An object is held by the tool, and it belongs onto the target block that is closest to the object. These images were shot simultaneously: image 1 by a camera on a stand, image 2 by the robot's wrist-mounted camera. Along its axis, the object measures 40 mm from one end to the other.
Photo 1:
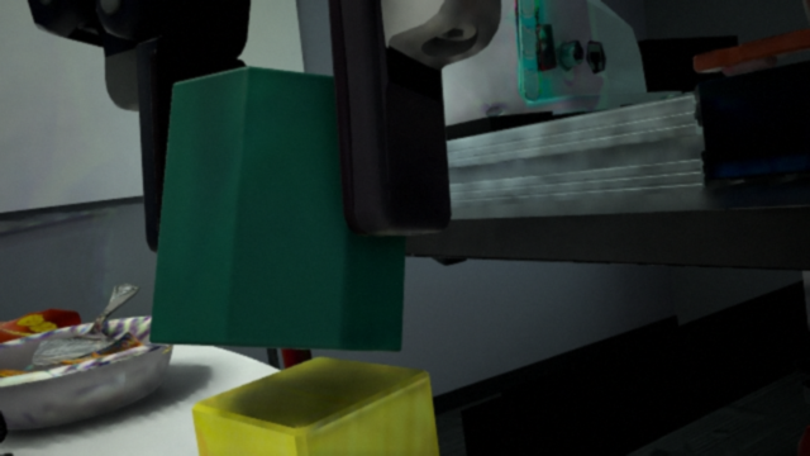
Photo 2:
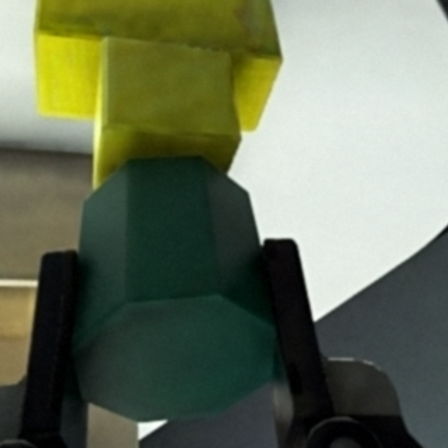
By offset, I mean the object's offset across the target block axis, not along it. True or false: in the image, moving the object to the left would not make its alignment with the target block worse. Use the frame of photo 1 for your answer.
False

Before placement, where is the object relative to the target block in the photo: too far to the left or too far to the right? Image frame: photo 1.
It's too far to the left.

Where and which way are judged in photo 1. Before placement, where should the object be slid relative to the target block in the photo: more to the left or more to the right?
It should be slid more to the right.

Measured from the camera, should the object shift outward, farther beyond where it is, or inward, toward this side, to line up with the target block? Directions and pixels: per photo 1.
Outward

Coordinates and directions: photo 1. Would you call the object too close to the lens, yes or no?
Yes

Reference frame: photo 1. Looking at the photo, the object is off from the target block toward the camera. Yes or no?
Yes

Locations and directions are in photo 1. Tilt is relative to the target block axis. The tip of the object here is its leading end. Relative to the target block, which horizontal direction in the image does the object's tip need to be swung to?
Right

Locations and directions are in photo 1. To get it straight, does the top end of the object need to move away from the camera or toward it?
Toward

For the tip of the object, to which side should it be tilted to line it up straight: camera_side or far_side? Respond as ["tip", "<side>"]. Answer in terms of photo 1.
["tip", "far_side"]
